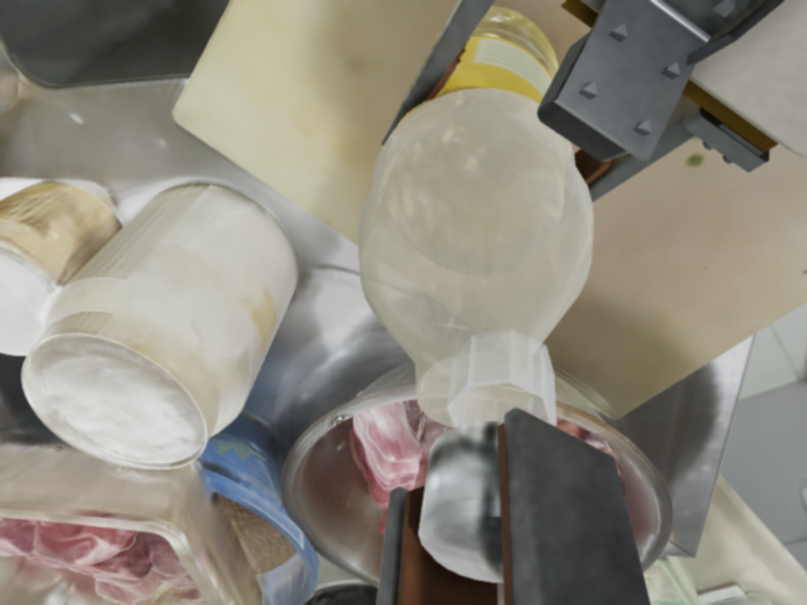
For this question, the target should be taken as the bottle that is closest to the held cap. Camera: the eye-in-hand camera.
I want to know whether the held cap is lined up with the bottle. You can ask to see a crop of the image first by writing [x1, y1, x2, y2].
[320, 285, 640, 605]
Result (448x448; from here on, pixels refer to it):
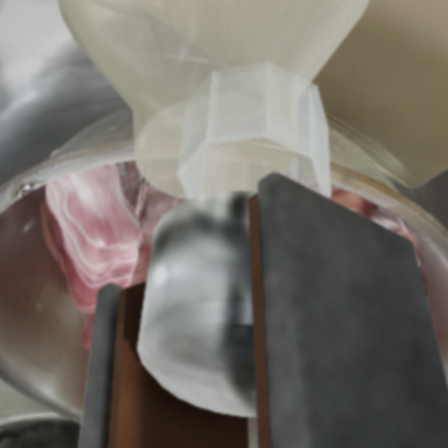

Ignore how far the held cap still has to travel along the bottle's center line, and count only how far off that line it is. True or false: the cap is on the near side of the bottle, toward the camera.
False

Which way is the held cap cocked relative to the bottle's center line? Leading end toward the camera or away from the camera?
toward

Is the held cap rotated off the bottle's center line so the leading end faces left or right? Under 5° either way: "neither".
neither

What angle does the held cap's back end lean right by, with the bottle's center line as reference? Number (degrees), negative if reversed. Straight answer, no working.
0

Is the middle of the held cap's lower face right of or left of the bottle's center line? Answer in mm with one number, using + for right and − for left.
-1
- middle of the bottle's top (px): (254, 184)
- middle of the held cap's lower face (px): (248, 251)
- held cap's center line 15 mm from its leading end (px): (244, 340)
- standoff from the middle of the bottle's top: 10 mm
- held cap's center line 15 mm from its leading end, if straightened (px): (244, 335)
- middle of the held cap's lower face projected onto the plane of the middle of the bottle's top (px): (250, 201)
